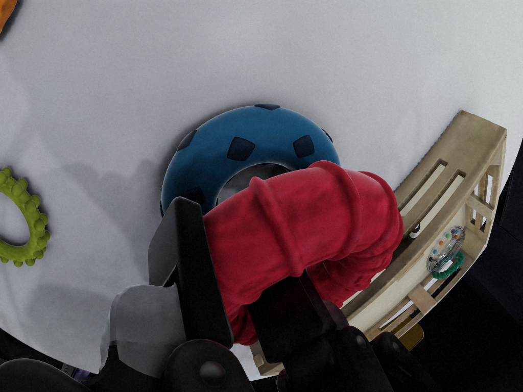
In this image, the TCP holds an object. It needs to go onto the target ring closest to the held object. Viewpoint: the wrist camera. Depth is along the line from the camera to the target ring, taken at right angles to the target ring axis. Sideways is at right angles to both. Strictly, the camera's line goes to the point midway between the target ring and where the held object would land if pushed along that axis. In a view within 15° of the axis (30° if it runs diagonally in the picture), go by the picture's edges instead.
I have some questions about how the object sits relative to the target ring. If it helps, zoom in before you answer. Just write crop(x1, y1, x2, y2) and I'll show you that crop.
crop(80, 72, 400, 392)
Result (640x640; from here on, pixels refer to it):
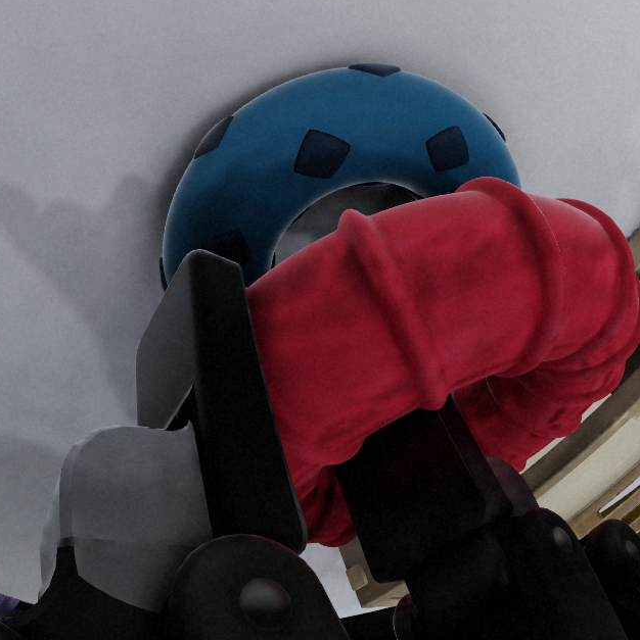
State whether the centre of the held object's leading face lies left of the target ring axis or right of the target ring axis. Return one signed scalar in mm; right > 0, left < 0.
-3.4
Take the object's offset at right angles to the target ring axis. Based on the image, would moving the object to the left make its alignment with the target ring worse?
Yes
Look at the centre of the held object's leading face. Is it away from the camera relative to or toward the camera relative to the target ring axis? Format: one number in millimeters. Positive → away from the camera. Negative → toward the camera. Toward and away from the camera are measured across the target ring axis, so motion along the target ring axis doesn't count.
0.5
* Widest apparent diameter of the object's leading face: 390 px
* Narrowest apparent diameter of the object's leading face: 214 px
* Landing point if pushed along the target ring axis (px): (364, 300)
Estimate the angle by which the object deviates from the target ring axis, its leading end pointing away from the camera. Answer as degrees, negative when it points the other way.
-11.7
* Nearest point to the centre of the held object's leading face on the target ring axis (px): (406, 340)
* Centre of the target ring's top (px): (376, 291)
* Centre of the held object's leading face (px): (392, 350)
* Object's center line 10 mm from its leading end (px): (412, 389)
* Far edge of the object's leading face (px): (432, 411)
